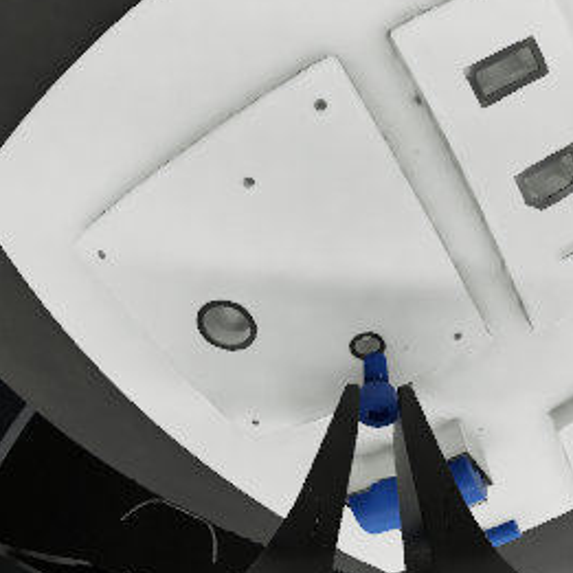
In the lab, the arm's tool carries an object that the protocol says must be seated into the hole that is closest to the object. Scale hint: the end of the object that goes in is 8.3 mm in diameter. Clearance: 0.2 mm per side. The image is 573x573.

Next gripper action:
Tilt the object's tail end 8° to the far side, pivoting on its leading end. Shift the object 2.1 mm left and 6.0 mm to the near side. Then slide it straight in.
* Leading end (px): (374, 360)
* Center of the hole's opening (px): (367, 346)
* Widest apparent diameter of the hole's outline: 25 px
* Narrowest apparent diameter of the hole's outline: 19 px
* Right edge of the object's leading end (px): (386, 359)
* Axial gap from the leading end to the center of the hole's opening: 0.8 mm
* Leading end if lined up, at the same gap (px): (367, 348)
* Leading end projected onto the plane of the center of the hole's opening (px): (374, 358)
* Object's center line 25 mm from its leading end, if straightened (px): (380, 412)
